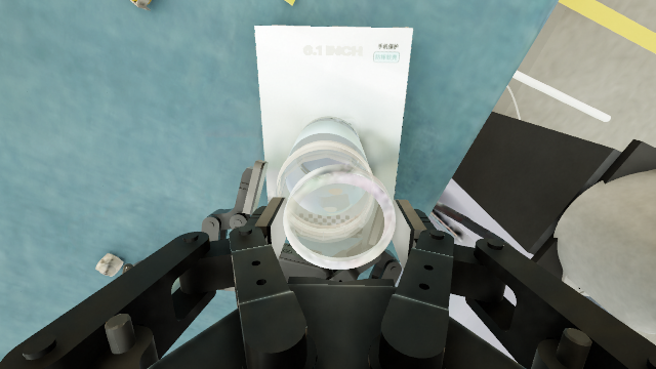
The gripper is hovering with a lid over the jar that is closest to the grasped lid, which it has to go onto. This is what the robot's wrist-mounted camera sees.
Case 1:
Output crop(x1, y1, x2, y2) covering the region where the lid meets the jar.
crop(240, 110, 450, 320)
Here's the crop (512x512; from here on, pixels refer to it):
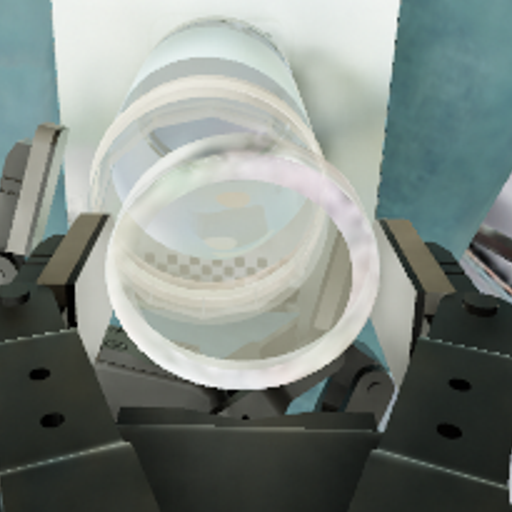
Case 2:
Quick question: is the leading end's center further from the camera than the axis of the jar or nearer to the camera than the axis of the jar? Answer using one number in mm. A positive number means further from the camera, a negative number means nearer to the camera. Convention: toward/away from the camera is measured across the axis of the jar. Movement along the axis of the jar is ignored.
+8.0
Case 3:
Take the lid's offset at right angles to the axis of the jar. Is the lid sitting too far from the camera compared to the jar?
Yes
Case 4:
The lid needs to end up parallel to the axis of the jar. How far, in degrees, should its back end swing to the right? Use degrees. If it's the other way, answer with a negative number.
0
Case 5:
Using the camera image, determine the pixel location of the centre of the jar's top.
(206, 218)
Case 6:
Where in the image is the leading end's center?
(242, 255)
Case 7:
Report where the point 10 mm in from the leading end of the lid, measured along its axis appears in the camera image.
(242, 279)
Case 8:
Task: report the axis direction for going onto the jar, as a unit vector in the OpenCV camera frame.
[0.02, -0.39, 0.92]
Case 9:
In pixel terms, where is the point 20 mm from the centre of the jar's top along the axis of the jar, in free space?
(204, 265)
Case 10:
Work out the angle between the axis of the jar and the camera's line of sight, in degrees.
26°
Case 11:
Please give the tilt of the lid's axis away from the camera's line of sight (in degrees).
29°
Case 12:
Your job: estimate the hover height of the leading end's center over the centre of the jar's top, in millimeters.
1.5 mm
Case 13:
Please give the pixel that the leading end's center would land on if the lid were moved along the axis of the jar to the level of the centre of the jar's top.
(241, 251)
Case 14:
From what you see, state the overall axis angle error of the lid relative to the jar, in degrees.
0°
